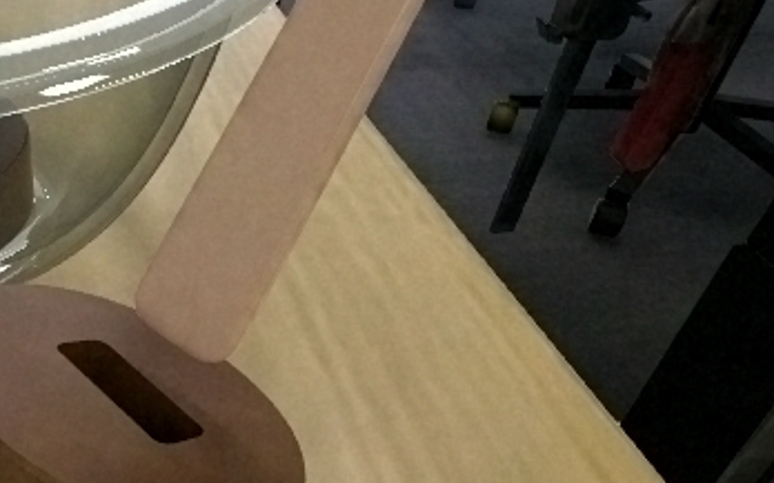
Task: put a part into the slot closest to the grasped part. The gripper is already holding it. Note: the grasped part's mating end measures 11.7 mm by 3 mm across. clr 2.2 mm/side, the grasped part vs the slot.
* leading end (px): (174, 340)
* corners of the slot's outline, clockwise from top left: (51, 344), (101, 338), (209, 434), (161, 447)
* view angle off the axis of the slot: 63°
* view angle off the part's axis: 70°
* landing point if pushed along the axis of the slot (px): (154, 380)

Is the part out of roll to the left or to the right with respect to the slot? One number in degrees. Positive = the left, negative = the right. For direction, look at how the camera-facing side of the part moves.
-14

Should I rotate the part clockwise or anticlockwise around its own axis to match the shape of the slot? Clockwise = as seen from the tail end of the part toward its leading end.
clockwise

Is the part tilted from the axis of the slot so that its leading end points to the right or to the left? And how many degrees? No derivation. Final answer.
left, 2°

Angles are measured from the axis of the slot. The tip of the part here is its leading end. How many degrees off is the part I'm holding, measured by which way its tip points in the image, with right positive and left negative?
-2°

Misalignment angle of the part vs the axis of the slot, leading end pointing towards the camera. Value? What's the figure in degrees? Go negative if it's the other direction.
3

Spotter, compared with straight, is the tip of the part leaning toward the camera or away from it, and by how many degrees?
Toward the camera, 3°

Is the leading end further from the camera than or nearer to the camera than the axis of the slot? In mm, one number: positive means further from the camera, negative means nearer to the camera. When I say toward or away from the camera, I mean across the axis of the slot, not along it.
4.1

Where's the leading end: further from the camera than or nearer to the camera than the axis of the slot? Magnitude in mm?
further, 4.1 mm
